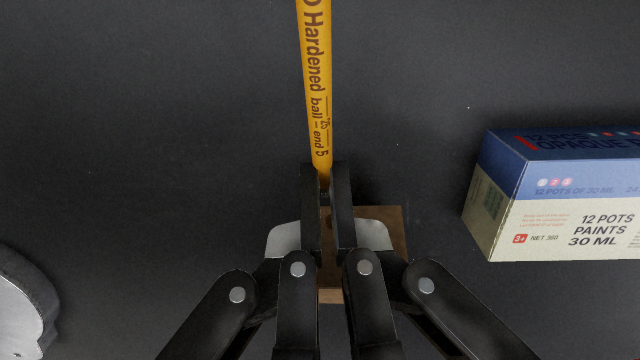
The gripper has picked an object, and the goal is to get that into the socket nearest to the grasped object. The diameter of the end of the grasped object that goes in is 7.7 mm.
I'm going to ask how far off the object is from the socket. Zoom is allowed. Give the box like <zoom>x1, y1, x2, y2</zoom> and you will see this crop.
<zoom>260, 150, 380, 270</zoom>
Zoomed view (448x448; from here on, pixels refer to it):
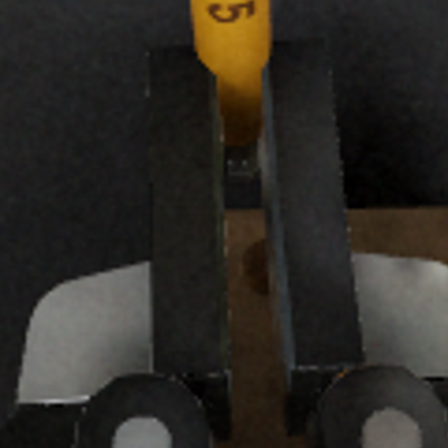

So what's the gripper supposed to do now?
Swing the object's back end 3 degrees left, pivoting on its leading end. Move the object 2 mm right and 2 mm farther from the camera. Then slide it straight in.

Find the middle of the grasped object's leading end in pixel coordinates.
[239, 167]

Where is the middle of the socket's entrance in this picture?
[272, 266]

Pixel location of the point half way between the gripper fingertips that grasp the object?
[234, 78]

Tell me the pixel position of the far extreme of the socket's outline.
[268, 237]

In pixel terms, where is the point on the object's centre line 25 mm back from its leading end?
[232, 47]

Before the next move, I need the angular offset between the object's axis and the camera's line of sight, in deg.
30 degrees

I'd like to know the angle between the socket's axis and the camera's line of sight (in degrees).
25 degrees

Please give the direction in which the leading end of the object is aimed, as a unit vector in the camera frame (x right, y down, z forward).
[0.04, 0.54, 0.84]

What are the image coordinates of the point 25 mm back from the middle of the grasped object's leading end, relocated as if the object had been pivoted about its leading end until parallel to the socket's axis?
[219, 47]

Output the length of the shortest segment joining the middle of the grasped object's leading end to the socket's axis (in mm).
3 mm
